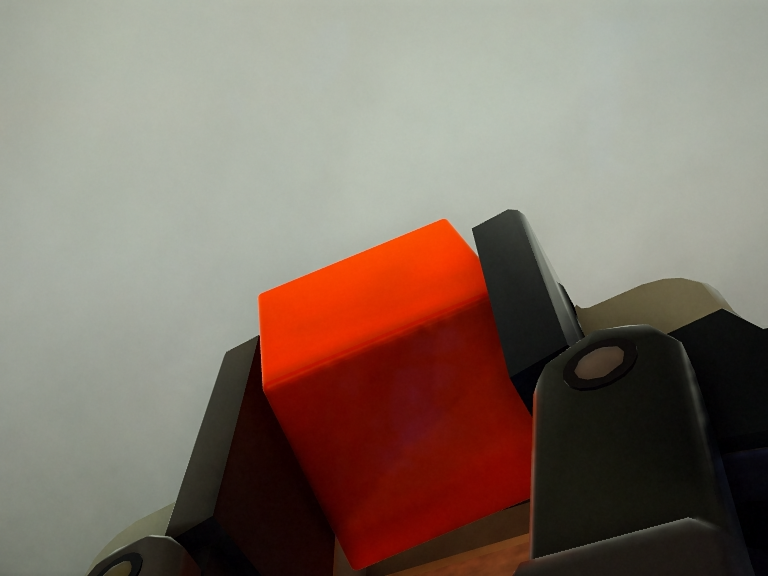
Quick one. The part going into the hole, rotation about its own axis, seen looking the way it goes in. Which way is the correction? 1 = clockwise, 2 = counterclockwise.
1
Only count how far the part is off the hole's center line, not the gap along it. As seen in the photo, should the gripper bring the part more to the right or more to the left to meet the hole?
It should bring it more to the left.
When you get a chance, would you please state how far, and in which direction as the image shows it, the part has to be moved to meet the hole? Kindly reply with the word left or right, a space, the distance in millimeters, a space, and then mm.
left 3 mm
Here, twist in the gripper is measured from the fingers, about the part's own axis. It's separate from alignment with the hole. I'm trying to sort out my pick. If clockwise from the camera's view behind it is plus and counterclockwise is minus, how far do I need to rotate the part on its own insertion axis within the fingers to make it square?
10°
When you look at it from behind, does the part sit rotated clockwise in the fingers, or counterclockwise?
counterclockwise
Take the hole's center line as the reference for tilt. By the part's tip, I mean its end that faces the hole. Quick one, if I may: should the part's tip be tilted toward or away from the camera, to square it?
Toward
